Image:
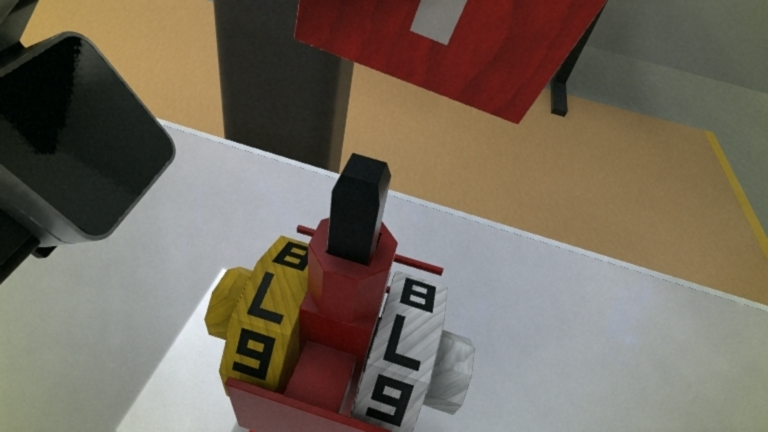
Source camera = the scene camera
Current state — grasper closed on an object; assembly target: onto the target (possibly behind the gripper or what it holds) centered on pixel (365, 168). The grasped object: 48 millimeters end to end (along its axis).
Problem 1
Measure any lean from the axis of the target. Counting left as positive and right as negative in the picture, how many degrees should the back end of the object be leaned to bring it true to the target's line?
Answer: 9.0°
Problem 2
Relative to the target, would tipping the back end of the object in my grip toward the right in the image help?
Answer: No
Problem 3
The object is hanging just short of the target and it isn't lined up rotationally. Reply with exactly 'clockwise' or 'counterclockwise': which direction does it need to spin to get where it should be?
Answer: clockwise
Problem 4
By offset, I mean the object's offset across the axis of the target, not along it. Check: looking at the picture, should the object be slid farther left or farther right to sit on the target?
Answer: Farther left
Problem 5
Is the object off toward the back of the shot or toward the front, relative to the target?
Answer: Toward the front
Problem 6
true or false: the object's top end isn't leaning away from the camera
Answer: true
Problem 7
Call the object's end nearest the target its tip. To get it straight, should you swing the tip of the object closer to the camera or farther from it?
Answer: closer
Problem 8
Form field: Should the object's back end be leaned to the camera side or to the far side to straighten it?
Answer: The back end should be leaned 4.4° to the far side.
